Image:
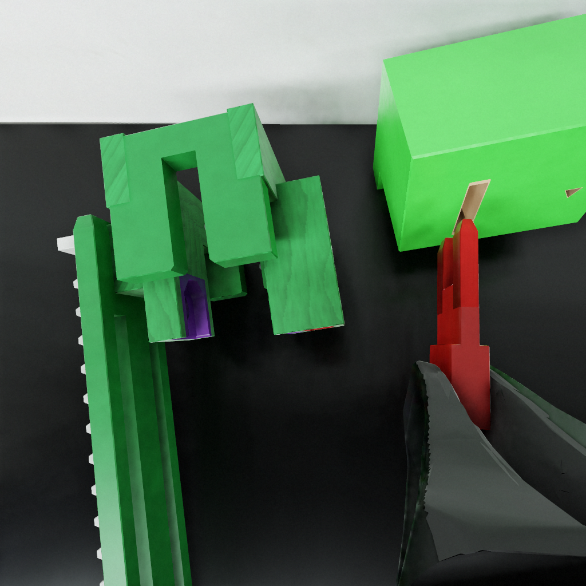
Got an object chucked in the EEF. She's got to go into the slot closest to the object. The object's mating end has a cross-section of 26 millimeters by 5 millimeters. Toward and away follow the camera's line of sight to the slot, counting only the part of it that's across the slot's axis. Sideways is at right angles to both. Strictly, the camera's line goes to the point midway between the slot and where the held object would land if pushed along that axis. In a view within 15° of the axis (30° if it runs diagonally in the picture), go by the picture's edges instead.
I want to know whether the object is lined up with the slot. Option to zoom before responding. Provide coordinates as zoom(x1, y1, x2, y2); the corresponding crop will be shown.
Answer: zoom(226, 60, 586, 420)
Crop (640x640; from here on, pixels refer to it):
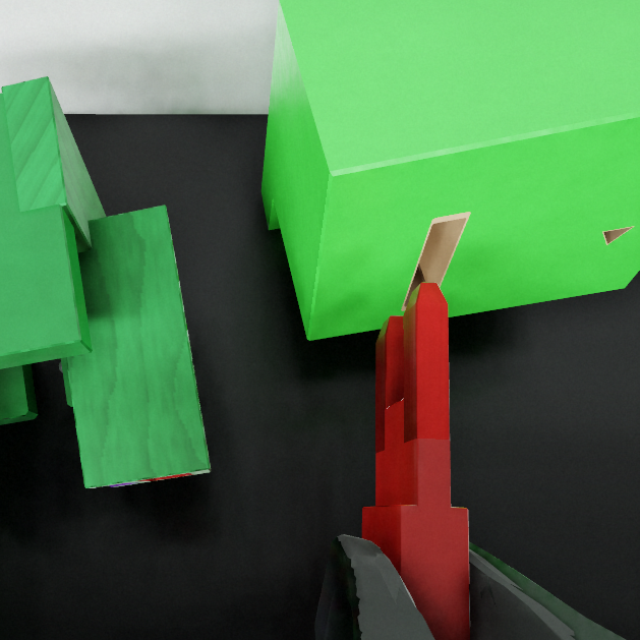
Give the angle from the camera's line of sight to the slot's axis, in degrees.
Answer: 58.8
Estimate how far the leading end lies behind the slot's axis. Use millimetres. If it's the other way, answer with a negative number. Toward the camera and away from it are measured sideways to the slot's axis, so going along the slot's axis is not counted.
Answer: -9.3
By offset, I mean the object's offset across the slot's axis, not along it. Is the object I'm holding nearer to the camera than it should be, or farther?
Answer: It's nearer than it should be.
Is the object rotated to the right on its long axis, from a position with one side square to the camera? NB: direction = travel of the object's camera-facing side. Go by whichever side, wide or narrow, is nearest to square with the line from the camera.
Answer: yes
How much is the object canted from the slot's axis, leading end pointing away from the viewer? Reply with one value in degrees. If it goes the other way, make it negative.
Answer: -11.1
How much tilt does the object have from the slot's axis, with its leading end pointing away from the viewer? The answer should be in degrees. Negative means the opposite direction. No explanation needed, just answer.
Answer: -11.1
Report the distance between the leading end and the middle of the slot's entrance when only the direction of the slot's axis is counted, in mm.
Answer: 11.2
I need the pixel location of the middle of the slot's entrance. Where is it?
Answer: (432, 266)
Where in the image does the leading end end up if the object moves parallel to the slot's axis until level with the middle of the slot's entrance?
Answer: (391, 253)
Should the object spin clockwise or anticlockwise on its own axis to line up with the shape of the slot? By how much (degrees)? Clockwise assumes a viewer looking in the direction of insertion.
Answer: 3.1 degrees anticlockwise
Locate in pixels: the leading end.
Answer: (408, 303)
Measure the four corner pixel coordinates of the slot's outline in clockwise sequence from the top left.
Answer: (432, 223), (467, 217), (432, 302), (403, 307)
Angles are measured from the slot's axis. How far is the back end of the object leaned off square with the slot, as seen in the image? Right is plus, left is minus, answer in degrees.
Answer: -15.7°
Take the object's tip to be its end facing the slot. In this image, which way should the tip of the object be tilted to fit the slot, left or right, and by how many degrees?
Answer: Left, 15.7 degrees
